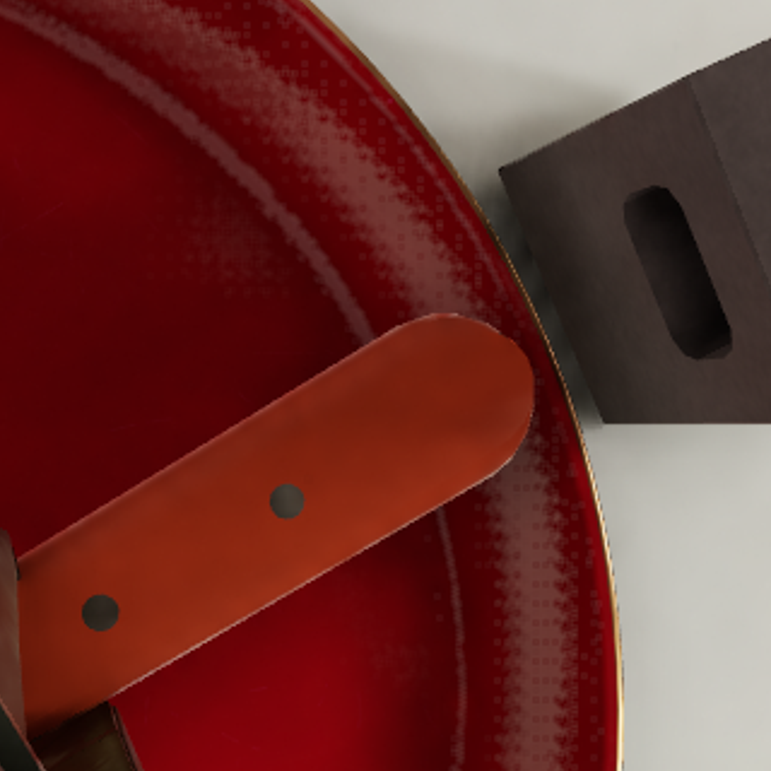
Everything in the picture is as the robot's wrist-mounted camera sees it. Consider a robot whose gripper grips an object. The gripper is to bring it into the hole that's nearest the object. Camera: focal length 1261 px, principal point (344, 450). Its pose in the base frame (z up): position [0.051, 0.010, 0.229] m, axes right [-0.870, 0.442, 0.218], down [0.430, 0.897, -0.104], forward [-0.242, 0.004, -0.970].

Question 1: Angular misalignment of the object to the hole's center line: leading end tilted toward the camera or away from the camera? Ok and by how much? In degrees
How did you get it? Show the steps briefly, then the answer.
If it were straight, the object would be seen about 68° from end-on
It's seen about 69° from end-on
Its rear end leans 69 - 68 = 1° away from the camera, so its leading end points toward the camera
Final answer: toward, 1°
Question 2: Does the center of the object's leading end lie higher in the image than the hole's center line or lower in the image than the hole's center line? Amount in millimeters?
lower, 0.6 mm
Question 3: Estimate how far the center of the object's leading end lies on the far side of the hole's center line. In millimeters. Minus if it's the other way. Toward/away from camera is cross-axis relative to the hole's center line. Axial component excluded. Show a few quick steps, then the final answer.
Leading end at (509, 361), hole at (676, 275)
Gap along the axis ≈ 30.1 mm
Pushed straight in, it lands at (664, 285)
Its miss has a component of 14.8 px away from the camera
Scale that way ≈ 3.26 px/mm
Offset = 14.8 / 3.26 = 4.5 mm
Final answer: 4.5
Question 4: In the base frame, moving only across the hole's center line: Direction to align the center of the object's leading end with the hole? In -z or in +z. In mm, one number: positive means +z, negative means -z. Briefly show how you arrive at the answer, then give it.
Move down in the image ≈ -0.6 mm, along [0.00, 1.00, 0.00]
Move away from the camera ≈ -4.5 mm, along [0.00, 0.00, -1.00]
z: -0.6 × 0.0 + -4.5 × -1.0 = 4.5 mm
Final answer: 4.5
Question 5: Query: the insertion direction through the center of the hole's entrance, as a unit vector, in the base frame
[-1.00, 0.00, 0.00]
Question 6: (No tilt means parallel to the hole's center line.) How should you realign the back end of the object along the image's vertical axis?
Tilt it up
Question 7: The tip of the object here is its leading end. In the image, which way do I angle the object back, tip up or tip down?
Tip down
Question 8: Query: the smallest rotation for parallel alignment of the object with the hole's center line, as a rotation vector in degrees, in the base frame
[0, -1, -4]
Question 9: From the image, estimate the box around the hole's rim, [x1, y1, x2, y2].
[623, 184, 731, 360]
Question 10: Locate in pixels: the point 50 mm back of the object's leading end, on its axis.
(235, 524)
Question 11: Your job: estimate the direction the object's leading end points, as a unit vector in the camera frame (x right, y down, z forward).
[0.84, -0.50, 0.22]
